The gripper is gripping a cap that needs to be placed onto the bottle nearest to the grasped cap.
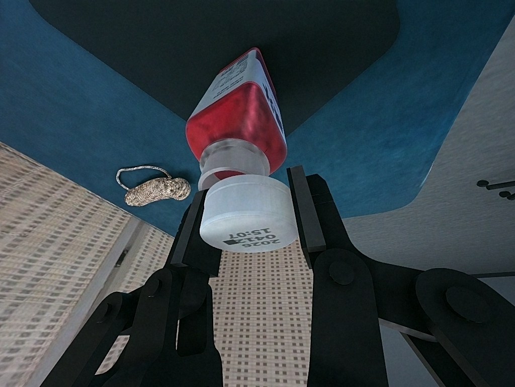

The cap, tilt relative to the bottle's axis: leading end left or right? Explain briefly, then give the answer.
Leading end at (250, 203)
10 mm back along its center line: (250, 223)
If it were straight, that would be at (249, 222)
The difference has a component of 1.0 px right
At about 2.33 px/mm, that's 1.0 / 2.33 = 0.4 mm
Its tail end leans asin(0.4 / 10) = 2° that way, so its leading end points left
=> Left

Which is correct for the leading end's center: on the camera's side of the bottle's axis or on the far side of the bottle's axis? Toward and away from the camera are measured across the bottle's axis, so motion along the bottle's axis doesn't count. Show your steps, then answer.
Leading end at (250, 203), bottle at (232, 192)
Gap along the axis ≈ 8.3 mm
Pushed straight on, it lands at (251, 190)
Its miss has a component of 4.3 px towards the camera
Scale that way ≈ 1.29 px/mm
Offset = 4.3 / 1.29 = 3.3 mm
=> Camera's side

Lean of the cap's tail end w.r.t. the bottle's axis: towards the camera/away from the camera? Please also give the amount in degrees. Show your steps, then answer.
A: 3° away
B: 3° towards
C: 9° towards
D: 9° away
Leading end at (250, 203)
10 mm back along its center line: (250, 223)
If it were straight, that would be at (249, 222)
The difference has a component of 0.7 px away from the camera
At about 1.19 px/mm, that's 0.7 / 1.19 = 0.6 mm
Its tail end leans asin(0.6 / 10) = 3° that way, so its leading end points towards the camera
=> A
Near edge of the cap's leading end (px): (256, 174)
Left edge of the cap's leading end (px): (206, 201)
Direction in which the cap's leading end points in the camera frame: [-0.02, -0.80, 0.60]
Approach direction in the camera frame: [0.01, -0.76, 0.65]
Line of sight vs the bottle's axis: 50°
